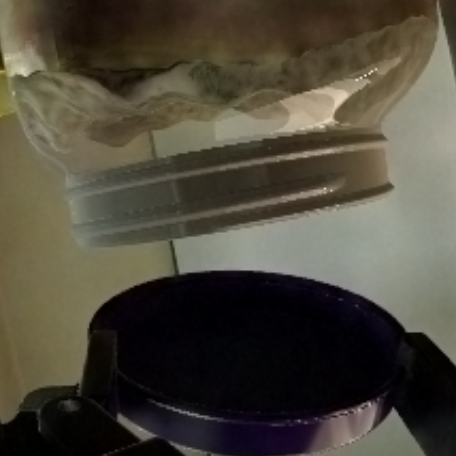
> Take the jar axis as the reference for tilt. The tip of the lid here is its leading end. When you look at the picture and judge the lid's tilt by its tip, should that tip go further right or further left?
The tip should go further left.
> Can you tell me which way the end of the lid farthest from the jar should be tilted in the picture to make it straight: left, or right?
Right
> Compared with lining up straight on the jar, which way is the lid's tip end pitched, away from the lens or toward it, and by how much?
Toward the lens, 11.0°
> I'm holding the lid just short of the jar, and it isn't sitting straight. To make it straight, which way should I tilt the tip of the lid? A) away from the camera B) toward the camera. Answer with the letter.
A
